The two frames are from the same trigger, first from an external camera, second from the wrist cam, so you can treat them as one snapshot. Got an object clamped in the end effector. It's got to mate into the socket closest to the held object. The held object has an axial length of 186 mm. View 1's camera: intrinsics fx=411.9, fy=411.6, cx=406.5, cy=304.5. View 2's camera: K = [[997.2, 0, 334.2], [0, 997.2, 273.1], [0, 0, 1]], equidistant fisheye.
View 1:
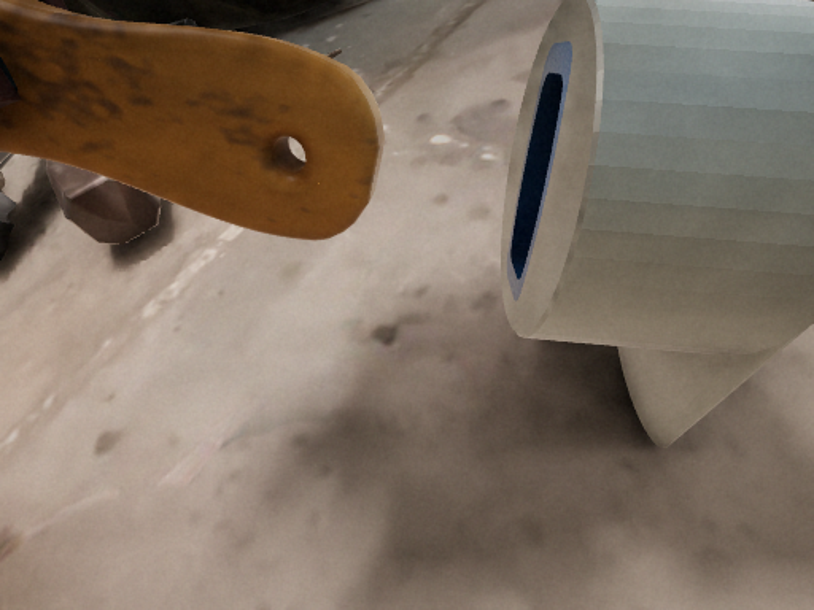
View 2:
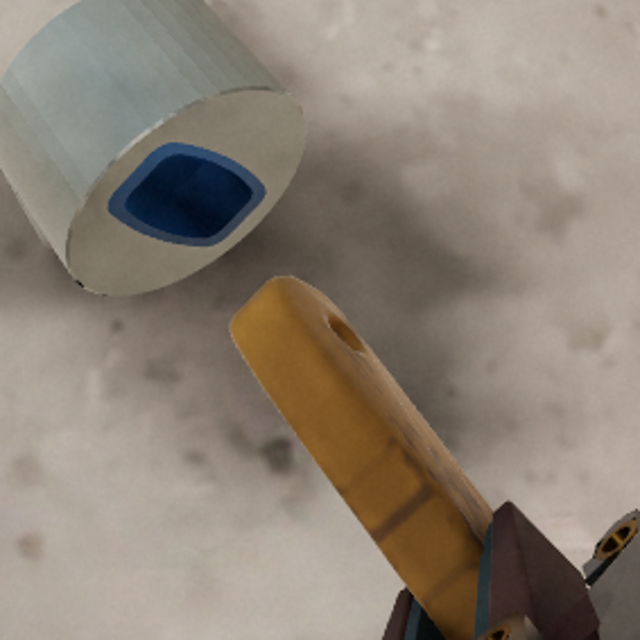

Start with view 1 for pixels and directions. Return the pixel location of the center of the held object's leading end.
(377,170)

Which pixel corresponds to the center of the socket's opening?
(531,183)

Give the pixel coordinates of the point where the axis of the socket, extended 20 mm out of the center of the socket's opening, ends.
(434,176)

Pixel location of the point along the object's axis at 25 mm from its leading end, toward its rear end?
(258,139)

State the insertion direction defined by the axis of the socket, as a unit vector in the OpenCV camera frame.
[1.00, 0.09, -0.04]

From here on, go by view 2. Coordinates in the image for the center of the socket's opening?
(192,199)

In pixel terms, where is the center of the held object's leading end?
(274,303)

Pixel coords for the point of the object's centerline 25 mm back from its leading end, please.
(337,390)

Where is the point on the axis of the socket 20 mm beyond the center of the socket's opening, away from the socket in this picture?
(242,262)

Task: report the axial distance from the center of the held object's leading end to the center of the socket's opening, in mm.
32.1 mm

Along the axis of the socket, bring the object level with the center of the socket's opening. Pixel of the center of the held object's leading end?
(192,198)

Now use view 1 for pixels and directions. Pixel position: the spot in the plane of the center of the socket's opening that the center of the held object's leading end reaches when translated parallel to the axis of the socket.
(532,181)

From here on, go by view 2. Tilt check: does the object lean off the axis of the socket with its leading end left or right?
right

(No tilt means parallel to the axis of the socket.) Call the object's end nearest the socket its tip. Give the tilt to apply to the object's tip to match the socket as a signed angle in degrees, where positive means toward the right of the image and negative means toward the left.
-2°

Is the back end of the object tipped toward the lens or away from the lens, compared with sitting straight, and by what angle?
Toward the lens, 10°

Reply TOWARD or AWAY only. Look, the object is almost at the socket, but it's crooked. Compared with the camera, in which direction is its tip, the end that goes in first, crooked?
AWAY

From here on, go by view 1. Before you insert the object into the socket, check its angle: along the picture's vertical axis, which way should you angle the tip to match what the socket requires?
Up
